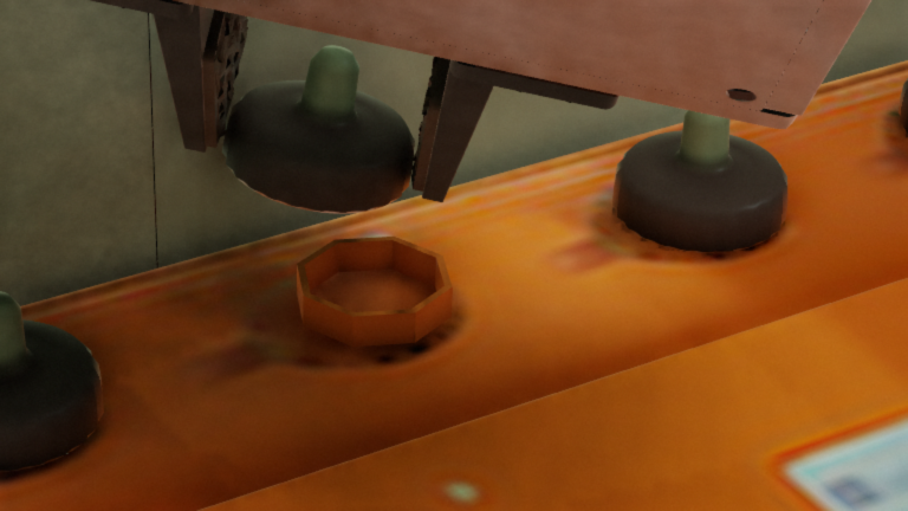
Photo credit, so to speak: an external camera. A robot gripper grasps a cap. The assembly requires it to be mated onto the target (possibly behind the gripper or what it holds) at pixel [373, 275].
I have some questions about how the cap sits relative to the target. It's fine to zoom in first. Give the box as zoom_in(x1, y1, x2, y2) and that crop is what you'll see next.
zoom_in(120, 0, 540, 420)
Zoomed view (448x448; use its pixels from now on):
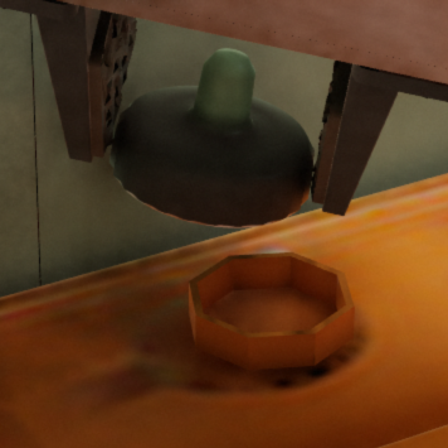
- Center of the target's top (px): (270,293)
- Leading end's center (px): (208,179)
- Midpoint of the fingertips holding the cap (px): (221,117)
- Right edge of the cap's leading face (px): (308,195)
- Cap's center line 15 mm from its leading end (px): (222,104)
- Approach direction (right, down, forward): [-0.03, 0.86, 0.51]
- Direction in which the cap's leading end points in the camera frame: [-0.19, 0.86, 0.48]
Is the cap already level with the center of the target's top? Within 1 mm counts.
No
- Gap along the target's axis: 19.0 mm
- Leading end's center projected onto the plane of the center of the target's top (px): (208,271)
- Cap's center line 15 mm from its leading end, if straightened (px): (209,104)
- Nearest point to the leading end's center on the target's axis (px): (272,200)
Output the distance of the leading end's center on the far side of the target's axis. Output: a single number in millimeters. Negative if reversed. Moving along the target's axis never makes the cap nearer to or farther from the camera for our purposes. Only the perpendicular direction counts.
+7.4
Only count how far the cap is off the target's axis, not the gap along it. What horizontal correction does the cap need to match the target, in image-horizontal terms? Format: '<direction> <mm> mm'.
right 11.2 mm
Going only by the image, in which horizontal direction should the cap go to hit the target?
Rightward
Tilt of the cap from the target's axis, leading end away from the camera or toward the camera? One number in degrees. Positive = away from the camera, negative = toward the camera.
-1
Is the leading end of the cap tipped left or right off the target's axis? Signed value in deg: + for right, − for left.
-9
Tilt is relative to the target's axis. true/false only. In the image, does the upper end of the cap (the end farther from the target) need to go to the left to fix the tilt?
true
